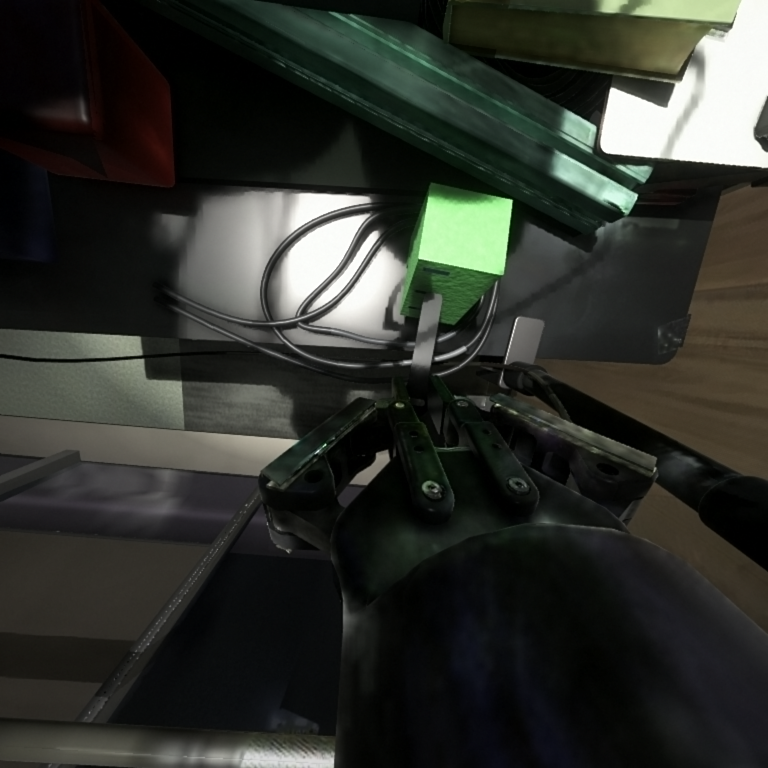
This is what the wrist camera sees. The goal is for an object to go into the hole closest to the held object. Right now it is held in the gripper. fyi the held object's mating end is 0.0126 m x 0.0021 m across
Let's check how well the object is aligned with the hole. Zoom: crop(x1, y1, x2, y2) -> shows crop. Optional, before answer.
crop(380, 270, 480, 370)
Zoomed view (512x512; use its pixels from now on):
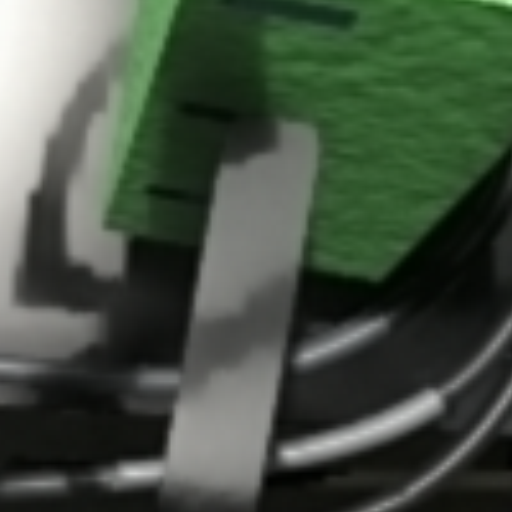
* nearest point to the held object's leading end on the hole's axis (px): (234, 120)
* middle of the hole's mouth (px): (234, 117)
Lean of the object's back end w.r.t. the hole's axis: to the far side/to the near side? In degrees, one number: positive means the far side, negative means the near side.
9
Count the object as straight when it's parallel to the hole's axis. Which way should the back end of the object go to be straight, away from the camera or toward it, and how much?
Toward the camera, 9 degrees.
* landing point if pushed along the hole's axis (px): (277, 115)
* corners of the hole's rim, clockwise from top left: (184, 101), (290, 121), (283, 133), (179, 113)
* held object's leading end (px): (277, 118)
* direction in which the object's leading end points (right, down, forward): [0.18, -0.98, -0.04]
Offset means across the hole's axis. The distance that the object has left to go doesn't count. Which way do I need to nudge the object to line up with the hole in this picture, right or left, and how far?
Left, 5.4 mm
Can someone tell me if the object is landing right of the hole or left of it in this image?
It's landing right of it.
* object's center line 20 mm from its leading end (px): (248, 273)
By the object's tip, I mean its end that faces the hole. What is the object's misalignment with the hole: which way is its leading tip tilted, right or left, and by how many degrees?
Right, 2 degrees
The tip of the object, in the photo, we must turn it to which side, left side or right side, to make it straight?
left
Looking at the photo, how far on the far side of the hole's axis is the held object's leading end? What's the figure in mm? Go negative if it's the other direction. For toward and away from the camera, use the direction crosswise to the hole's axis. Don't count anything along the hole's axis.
-1.9
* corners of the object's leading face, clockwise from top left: (234, 109), (322, 124), (320, 127), (233, 112)
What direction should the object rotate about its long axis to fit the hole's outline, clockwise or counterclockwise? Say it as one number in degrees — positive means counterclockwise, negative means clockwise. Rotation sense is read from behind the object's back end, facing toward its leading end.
-6
